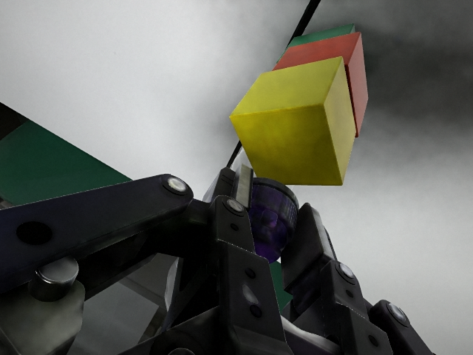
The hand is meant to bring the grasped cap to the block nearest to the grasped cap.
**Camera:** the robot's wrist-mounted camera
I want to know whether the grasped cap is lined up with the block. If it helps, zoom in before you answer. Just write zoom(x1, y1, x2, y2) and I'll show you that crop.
zoom(190, 50, 390, 250)
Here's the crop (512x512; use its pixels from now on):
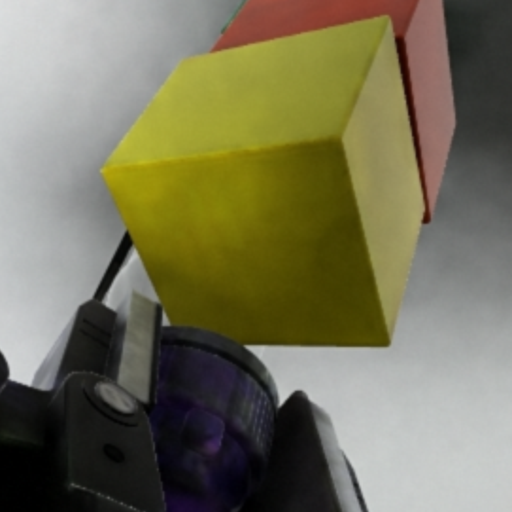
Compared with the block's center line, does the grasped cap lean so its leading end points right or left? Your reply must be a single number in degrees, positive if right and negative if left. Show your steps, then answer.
Leading end at (191, 389)
20 mm back along its center line: (167, 475)
If it were straight, that would be at (151, 476)
The difference has a component of 13.5 px right
At about 6.02 px/mm, that's 13.5 / 6.02 = 2.2 mm
Its tail end leans asin(2.2 / 20) = 6° that way, so its leading end points left
Answer: -6
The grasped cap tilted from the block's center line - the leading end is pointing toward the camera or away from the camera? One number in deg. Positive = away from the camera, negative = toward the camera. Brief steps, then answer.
If it were straight, the grasped cap would be seen about 54° from end-on
It's seen about 47° from end-on
Its tail end leans 54 - 47 = 7° toward the camera, so its leading end points away from the camera
Answer: 7
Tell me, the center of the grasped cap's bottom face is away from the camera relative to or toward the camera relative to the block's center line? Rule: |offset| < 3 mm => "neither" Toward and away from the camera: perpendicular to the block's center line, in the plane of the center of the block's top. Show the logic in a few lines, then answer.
Leading end at (191, 389), block at (244, 260)
Gap along the axis ≈ 30.7 mm
Pushed straight on, it lands at (241, 282)
Its miss has a component of 21.3 px away from the camera
Scale that way ≈ 3.51 px/mm
Offset = 21.3 / 3.51 = 6.1 mm
Answer: away
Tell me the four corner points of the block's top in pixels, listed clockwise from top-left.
(96, 170), (340, 136), (391, 349), (177, 347)
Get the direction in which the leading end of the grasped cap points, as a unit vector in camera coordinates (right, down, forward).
[0.27, -0.65, 0.71]
